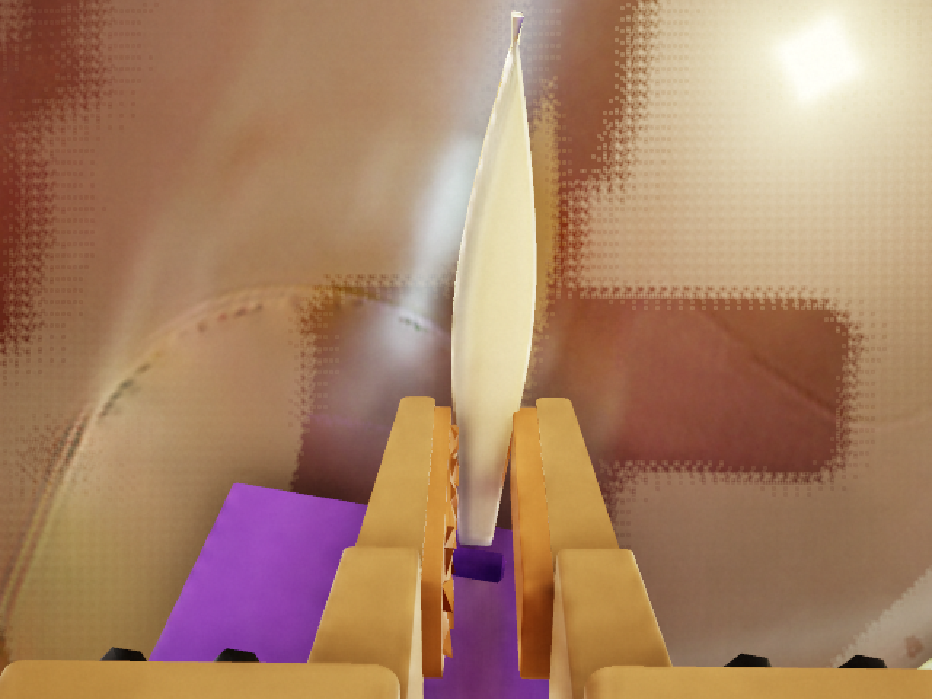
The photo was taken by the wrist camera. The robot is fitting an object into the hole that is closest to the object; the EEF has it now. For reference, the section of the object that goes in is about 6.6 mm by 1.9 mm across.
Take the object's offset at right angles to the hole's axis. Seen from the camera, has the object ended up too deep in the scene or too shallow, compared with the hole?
Too deep

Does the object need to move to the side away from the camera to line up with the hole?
No

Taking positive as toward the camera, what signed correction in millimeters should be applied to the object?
+1.6 mm

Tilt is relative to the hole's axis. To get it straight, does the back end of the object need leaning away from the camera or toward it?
Toward the camera

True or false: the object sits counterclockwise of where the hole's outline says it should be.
True.

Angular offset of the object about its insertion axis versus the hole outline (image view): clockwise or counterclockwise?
counterclockwise
